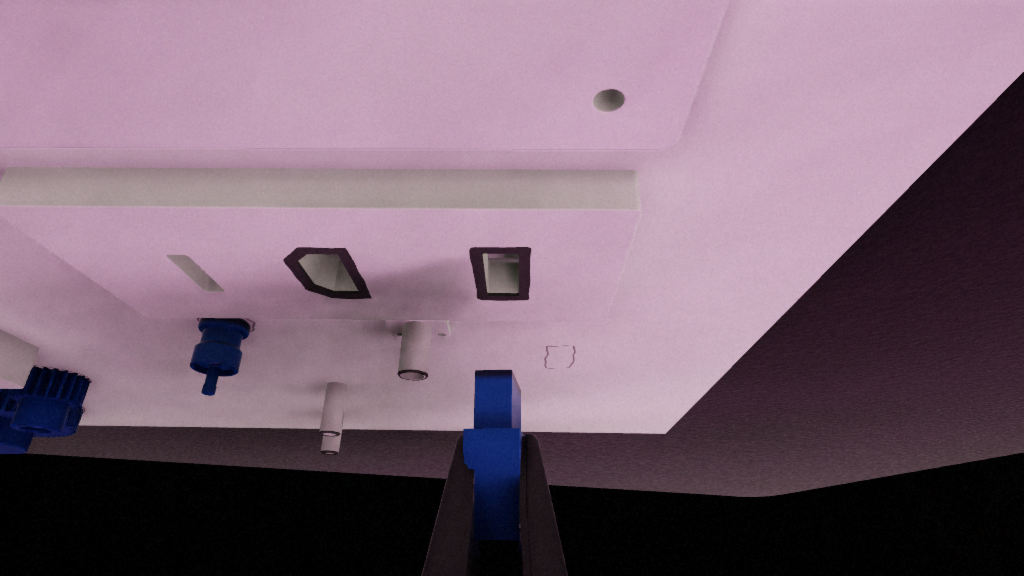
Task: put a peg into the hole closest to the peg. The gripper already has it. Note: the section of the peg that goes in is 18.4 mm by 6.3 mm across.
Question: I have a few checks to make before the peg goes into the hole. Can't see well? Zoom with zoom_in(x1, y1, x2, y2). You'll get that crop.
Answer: zoom_in(210, 76, 710, 576)
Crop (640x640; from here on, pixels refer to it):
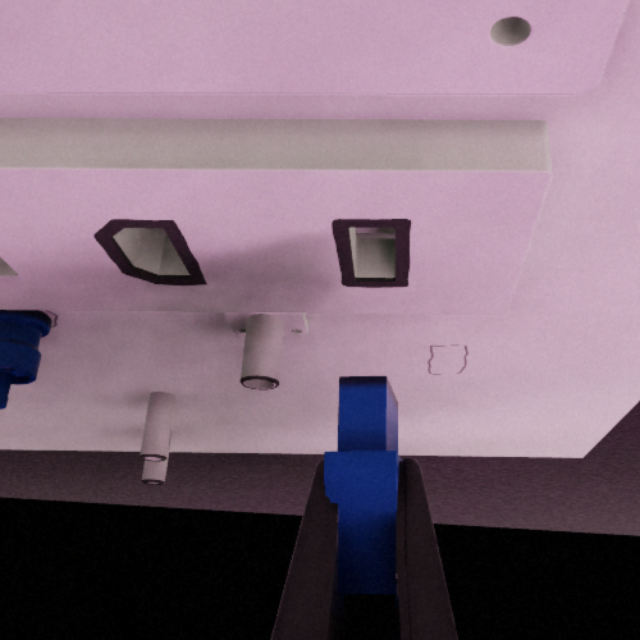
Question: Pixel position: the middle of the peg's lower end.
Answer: x=371, y=390
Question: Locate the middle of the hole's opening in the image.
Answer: x=373, y=256
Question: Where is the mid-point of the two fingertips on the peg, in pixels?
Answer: x=373, y=477
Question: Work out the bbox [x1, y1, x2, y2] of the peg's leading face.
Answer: [339, 375, 398, 403]
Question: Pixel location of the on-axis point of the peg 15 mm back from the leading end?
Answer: x=369, y=499
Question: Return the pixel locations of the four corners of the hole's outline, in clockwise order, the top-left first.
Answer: x=347, y=227, x=395, y=227, x=396, y=282, x=354, y=281
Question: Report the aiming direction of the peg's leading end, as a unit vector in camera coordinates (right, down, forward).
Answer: [0.01, -0.93, 0.36]
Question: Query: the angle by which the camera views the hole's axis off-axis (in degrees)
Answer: 63 degrees
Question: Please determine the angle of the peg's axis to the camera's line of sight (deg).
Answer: 78 degrees
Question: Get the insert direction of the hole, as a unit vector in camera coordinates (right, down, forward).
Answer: [0.02, -0.90, 0.44]
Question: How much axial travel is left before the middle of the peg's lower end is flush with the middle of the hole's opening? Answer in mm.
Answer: 24.8 mm
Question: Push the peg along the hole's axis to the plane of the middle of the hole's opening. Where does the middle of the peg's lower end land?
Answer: x=375, y=239
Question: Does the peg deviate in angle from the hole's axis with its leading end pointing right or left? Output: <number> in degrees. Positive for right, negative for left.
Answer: -1
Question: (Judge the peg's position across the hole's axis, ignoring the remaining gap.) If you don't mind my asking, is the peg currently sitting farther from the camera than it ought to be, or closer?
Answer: closer
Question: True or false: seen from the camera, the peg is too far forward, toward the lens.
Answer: True
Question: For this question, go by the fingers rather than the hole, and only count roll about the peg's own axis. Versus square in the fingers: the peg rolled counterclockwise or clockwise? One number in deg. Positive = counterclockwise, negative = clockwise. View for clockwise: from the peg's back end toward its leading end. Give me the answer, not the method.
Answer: 5
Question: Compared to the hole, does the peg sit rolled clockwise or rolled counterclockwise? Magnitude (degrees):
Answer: Counterclockwise, 5 degrees
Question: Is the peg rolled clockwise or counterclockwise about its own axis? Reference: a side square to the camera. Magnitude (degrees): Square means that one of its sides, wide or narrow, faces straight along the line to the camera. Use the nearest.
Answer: Counterclockwise, 7 degrees
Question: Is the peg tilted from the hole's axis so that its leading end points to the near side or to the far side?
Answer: Near side
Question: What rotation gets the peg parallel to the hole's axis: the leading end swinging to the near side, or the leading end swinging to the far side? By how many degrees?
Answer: Far side, 5 degrees
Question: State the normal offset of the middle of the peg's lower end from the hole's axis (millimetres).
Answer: 5.9 mm
